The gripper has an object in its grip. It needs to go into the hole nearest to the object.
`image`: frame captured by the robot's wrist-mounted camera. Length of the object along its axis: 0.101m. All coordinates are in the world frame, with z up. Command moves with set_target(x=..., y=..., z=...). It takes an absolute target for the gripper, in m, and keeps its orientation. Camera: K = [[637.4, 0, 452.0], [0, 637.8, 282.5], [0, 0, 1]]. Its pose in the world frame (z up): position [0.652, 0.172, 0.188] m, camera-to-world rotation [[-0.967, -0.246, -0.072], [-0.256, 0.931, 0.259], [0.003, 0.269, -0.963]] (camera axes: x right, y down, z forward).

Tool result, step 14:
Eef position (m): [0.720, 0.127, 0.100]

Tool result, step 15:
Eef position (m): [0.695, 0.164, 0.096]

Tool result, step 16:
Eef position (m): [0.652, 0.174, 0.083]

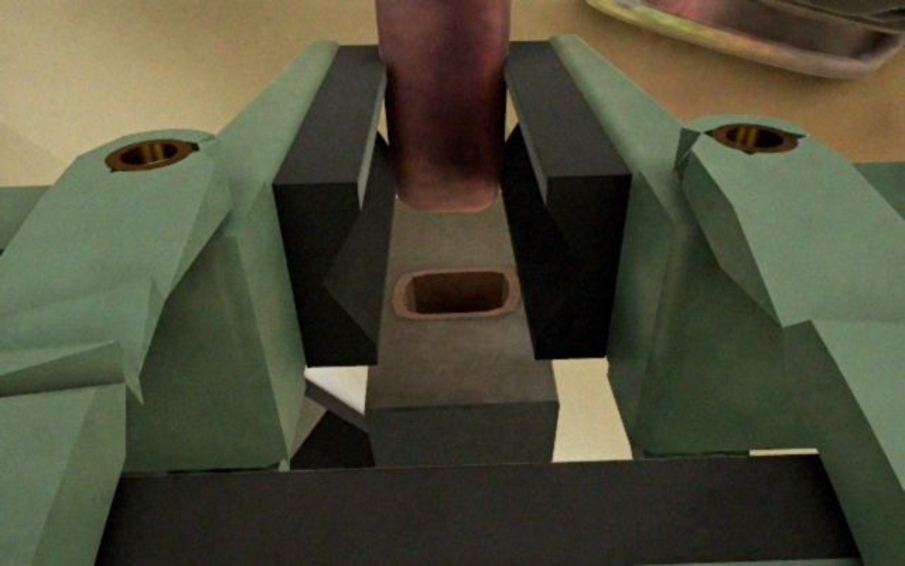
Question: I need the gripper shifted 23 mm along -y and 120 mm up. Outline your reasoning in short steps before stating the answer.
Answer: Now at [0.652, 0.174, 0.083]
Move by [0.000, -0.023, 0.120]
x: 0.652 + 0.000 = 0.652
y: 0.174 - 0.023 = 0.151
z: 0.083 + 0.120 = 0.203
Final answer: set_target(x=0.652, y=0.151, z=0.203)
